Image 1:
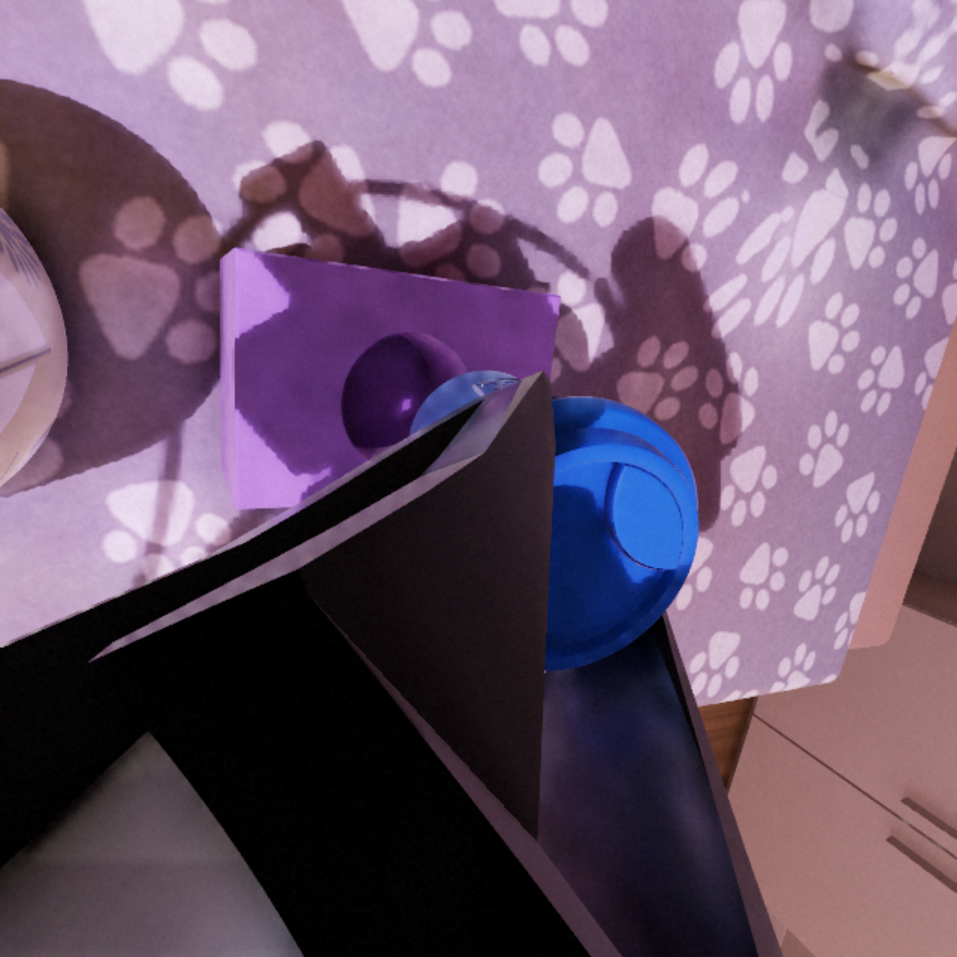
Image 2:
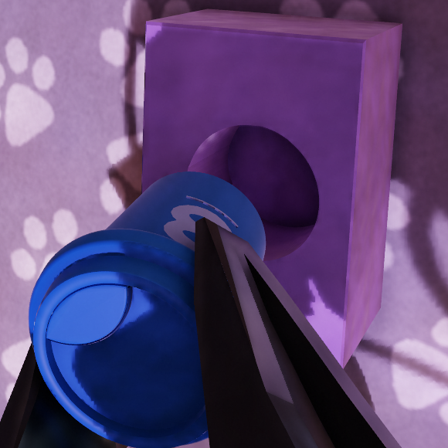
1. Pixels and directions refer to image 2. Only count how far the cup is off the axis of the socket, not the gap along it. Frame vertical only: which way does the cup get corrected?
Toward the bottom
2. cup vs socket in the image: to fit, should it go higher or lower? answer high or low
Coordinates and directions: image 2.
low
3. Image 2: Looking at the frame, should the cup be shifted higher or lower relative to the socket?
Lower
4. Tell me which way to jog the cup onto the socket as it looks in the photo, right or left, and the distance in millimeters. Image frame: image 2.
Left, 1.6 millimeters
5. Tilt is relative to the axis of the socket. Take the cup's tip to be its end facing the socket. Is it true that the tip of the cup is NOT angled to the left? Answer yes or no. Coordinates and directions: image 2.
no
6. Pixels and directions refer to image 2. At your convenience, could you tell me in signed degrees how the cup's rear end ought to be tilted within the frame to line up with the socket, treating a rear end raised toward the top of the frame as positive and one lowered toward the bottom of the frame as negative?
+9°
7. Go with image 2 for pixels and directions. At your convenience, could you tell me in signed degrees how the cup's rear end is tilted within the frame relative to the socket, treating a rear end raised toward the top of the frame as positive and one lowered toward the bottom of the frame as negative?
-9°
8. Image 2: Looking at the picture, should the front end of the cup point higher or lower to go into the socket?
lower
